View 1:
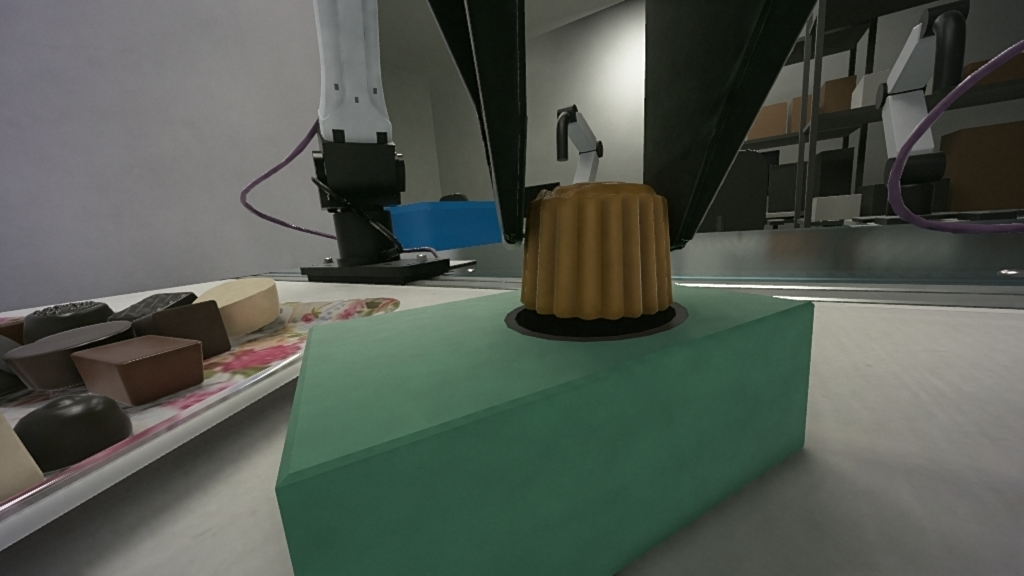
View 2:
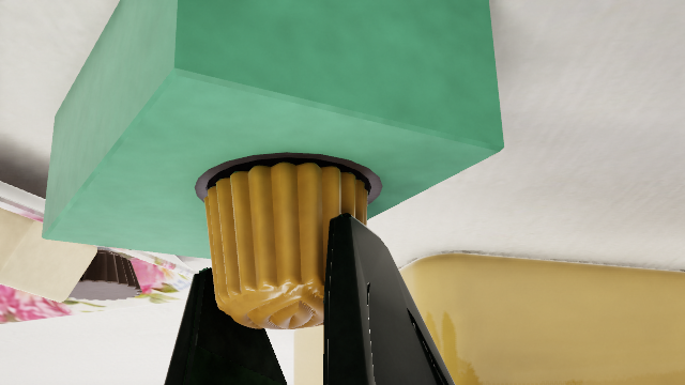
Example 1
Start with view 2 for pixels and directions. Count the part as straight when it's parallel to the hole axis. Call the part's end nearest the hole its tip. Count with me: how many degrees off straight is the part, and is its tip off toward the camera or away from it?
2 degrees, away from the camera.

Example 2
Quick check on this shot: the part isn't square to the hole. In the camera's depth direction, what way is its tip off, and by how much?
Away from the camera, 2°

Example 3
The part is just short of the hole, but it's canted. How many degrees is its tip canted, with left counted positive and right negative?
+2°

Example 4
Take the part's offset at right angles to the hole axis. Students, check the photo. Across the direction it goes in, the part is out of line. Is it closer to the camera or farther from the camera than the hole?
Closer

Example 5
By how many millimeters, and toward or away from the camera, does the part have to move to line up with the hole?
2.1 mm away from the camera.

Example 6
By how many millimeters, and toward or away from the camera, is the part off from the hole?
2.1 mm toward the camera.
